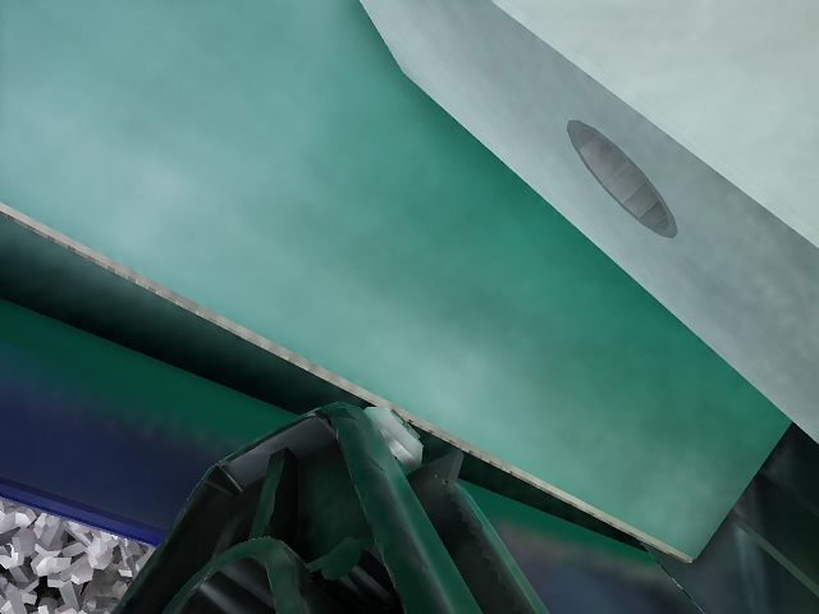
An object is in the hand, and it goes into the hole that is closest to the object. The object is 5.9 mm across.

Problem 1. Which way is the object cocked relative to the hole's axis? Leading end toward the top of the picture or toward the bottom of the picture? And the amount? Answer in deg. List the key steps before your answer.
Leading end at (406, 422)
10 mm back along its center line: (313, 514)
If it were straight, that would be at (310, 509)
The difference has a component of 6.2 px toward the bottom of the picture
At about 13.09 px/mm, that's 6.2 / 13.09 = 0.5 mm
Its tail end leans asin(0.5 / 10) = 3° that way, so its leading end points toward the top of the picture
So: 3 deg up

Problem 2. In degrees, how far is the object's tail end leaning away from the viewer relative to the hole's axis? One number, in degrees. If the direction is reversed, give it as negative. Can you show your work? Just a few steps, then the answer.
Leading end at (406, 422)
10 mm back along its center line: (313, 514)
If it were straight, that would be at (310, 509)
The difference has a component of 2.1 px toward the viewer
At about 3.13 px/mm, that's 2.1 / 3.13 = 0.7 mm
Its tail end leans asin(0.7 / 10) = 4° that way, so its leading end points away from the viewer
So: -4
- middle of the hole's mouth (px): (620, 179)
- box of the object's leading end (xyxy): [380, 395, 433, 450]
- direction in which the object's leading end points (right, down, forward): [0.71, -0.70, 0.06]
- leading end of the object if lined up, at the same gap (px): (381, 394)
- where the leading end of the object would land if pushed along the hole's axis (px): (646, 207)
